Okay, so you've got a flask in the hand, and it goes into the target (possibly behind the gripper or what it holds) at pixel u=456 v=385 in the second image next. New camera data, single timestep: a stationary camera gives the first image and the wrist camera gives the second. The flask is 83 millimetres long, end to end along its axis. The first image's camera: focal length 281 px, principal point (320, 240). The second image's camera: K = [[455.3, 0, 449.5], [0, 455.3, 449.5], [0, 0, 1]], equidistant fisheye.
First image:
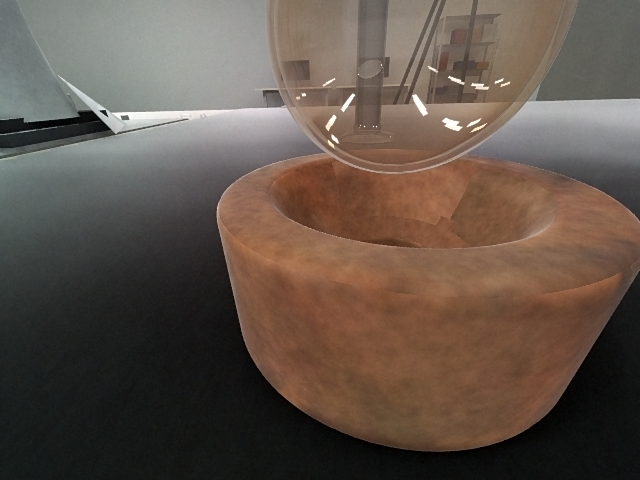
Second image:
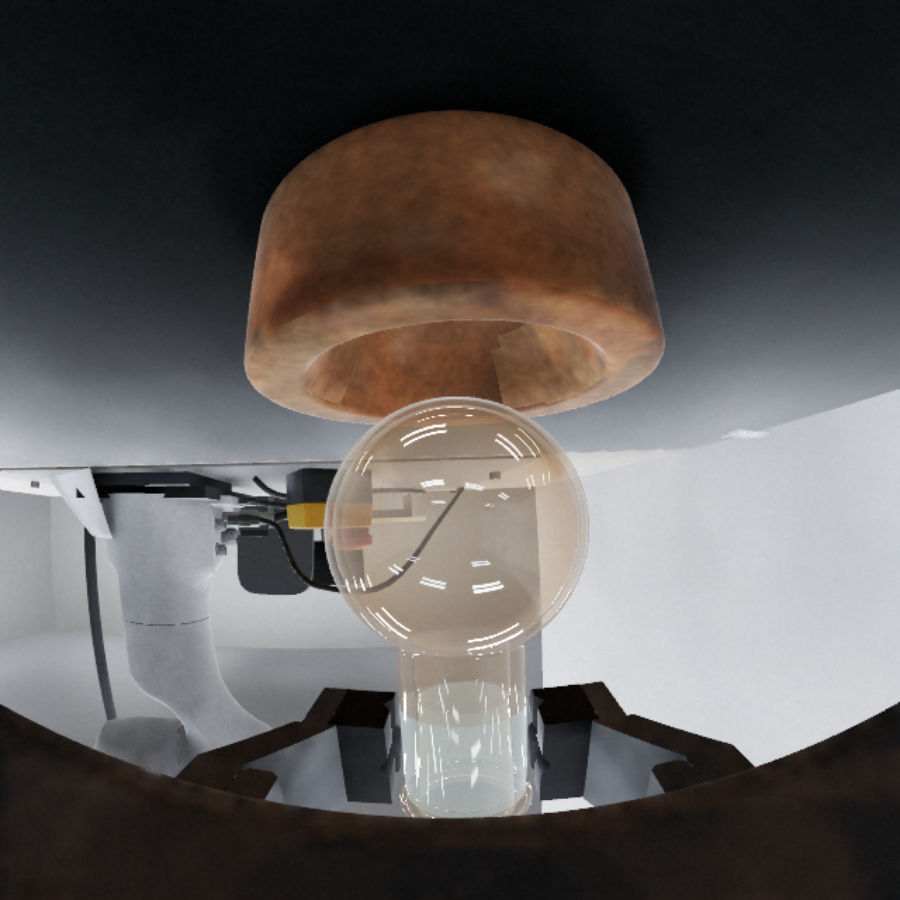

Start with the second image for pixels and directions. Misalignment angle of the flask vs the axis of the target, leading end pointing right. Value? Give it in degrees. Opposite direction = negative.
1
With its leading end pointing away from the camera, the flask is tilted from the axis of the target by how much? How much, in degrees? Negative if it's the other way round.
1
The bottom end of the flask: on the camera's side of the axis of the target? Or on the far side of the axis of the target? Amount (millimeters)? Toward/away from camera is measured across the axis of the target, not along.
Far side, 2.4 mm
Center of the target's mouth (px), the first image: (398, 181)
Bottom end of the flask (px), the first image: (387, 170)
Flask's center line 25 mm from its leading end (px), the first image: (402, 30)
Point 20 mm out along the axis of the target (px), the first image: (409, 78)
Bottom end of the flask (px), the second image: (451, 401)
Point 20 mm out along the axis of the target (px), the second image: (462, 491)
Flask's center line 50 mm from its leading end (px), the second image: (461, 662)
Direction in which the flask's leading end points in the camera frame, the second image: [-0.03, -0.99, 0.17]
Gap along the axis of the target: 2.5 mm
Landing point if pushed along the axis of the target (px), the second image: (451, 389)
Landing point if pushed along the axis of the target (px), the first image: (386, 181)
